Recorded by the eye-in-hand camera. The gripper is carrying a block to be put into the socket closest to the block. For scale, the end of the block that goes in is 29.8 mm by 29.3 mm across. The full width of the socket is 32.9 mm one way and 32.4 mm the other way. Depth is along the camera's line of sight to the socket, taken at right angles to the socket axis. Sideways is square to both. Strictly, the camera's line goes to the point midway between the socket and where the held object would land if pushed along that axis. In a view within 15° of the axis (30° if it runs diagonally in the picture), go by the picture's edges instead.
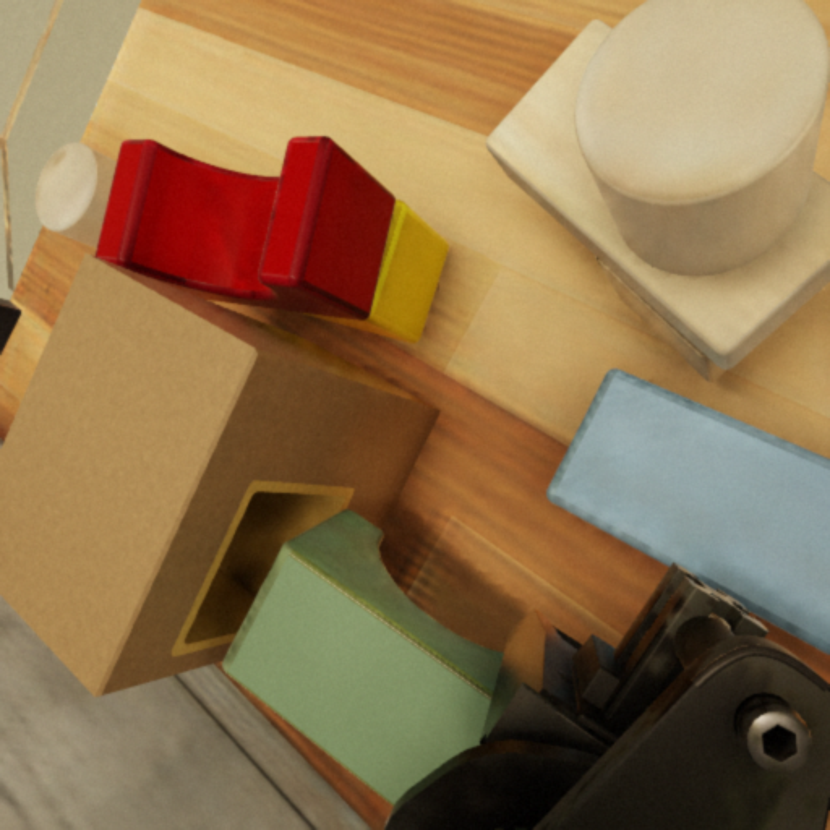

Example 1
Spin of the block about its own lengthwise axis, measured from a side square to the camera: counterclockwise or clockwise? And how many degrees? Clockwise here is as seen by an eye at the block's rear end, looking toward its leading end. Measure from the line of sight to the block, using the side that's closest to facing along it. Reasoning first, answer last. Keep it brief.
Across its leading end, its midline runs from [257, 635] to [317, 521]
Square to the camera, that would run from [239, 643] to [330, 521]
So it's rolled about 33° counterclockwise
Final answer: 33° counterclockwise
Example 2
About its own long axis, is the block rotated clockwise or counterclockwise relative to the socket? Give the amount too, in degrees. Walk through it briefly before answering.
Across its leading end, its midline runs from [257, 635] to [317, 521]
Matched to the socket, that would run from [252, 639] to [322, 519]
So it's rolled about 8° counterclockwise
Final answer: 8° counterclockwise
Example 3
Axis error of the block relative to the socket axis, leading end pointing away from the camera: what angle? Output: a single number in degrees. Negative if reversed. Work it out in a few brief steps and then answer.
If it were straight, the block would be seen about 62° from end-on
It's seen about 76° from end-on
Its rear end leans 76 - 62 = 14° away from the camera, so its leading end points towards the camera
Final answer: -14
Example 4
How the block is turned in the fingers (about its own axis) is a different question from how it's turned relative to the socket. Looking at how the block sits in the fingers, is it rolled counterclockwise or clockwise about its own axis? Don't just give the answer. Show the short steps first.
Across its leading end, its midline runs from [257, 635] to [317, 521]
Square in the fingers, that would run from [252, 639] to [321, 519]
So it's rolled about 8° counterclockwise
Final answer: Counterclockwise
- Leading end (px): [286, 580]
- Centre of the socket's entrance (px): [272, 563]
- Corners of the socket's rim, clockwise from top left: [254, 491], [347, 495], [286, 620], [181, 645]
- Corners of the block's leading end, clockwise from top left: [280, 542], [347, 505], [291, 609], [216, 667]
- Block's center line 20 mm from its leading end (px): [365, 638]
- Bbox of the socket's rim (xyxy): [181, 491, 347, 645]
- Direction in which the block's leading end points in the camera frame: [-0.82, -0.52, 0.23]
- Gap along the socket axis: 5.0 mm
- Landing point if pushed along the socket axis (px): [269, 567]
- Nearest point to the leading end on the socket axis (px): [289, 576]
